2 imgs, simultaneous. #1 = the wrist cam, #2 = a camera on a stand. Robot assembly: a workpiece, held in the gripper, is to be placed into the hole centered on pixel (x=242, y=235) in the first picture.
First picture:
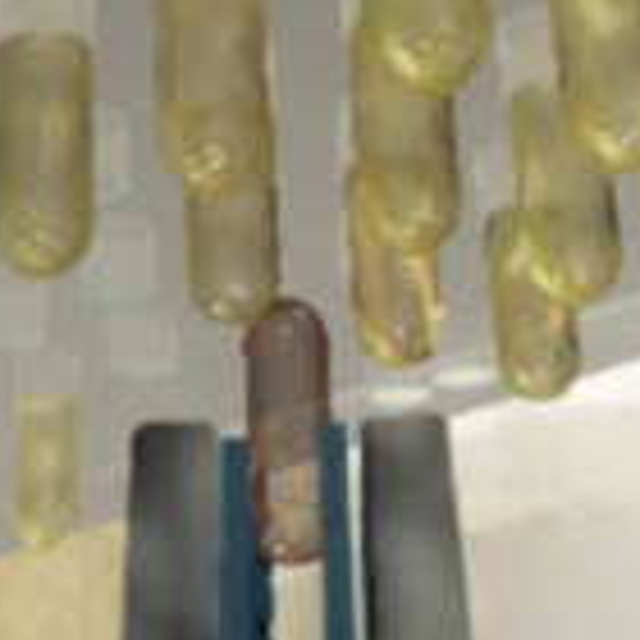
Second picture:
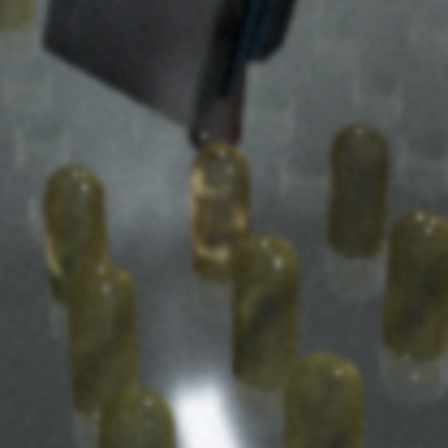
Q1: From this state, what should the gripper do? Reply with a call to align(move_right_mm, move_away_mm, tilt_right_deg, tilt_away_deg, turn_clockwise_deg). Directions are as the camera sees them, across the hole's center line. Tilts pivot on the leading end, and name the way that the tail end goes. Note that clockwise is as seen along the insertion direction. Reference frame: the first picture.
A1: align(-2.9, 5.5, 0, 4, 0)
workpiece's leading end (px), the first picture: [283, 300]
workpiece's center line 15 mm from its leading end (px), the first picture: [292, 501]
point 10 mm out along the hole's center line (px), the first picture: [248, 358]
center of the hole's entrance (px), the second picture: [185, 180]
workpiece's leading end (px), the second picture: [212, 153]
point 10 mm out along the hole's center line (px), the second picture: [184, 108]
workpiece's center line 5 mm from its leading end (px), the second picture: [215, 115]
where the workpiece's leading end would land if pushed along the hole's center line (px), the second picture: [213, 208]
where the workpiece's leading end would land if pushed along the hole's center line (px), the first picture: [278, 206]

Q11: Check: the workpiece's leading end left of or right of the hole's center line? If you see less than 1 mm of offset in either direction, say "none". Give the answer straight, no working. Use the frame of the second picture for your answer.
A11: right

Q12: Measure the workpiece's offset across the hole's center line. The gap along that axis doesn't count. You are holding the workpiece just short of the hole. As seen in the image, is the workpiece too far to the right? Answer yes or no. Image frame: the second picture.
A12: Yes
